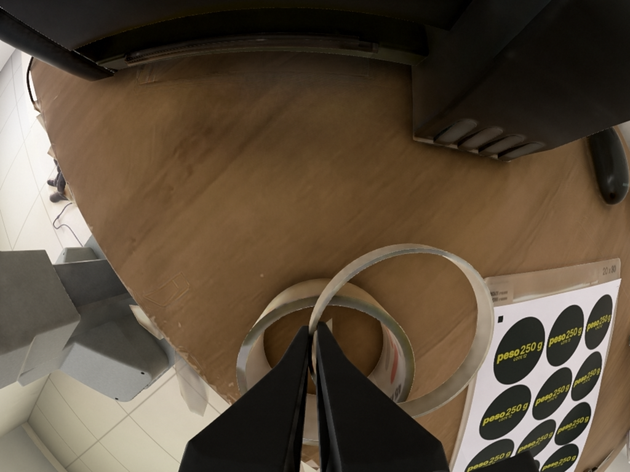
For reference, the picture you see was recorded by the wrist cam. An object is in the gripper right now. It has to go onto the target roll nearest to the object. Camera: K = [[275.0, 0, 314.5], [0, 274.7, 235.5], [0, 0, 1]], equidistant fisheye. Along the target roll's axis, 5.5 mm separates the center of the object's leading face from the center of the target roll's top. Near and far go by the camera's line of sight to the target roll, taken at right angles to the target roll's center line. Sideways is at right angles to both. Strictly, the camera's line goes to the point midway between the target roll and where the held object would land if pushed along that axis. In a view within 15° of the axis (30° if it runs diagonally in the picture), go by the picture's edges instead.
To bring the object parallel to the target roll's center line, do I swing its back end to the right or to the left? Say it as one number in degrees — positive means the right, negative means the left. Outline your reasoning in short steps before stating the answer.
Leading end at (401, 336)
10 mm back along its center line: (408, 346)
If it were straight, that would be at (408, 344)
The difference has a component of 1.0 px to the left
At about 2.34 px/mm, that's 1.0 / 2.34 = 0.4 mm
Its back end leans asin(0.4 / 10) = 2° that way, so its leading end points to the right
Final answer: 2
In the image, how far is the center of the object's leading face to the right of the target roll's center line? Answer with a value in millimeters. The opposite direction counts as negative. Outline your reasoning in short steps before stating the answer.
Leading end at (401, 336), target roll at (326, 382)
Gap along the axis ≈ 5.5 mm
Pushed straight on, it lands at (398, 332)
Its miss has a component of 85.7 px to the right
Scale that way ≈ 2.11 px/mm
Offset = 85.7 / 2.11 = 40.6 mm
Final answer: 40.6
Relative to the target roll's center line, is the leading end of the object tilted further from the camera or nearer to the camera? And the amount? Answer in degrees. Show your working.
If it were straight, the object would be seen about 27° from end-on
It's seen about 31° from end-on
Its back end leans 31 - 27 = 4° further from the camera, so its leading end points nearer to the camera
Final answer: 4° nearer
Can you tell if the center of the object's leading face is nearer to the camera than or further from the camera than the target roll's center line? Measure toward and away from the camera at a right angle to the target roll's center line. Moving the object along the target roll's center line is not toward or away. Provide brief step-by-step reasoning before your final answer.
Leading end at (401, 336), target roll at (326, 382)
Gap along the axis ≈ 5.5 mm
Pushed straight on, it lands at (398, 332)
Its miss has a component of 20.4 px nearer to the camera
Scale that way ≈ 1.81 px/mm
Offset = 20.4 / 1.81 = 11.3 mm
Final answer: nearer
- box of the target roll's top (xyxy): [236, 294, 415, 446]
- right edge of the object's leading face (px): (480, 299)
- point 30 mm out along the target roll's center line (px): (329, 418)
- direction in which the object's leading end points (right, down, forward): [0.01, -0.09, 1.00]
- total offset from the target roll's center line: 42.1 mm
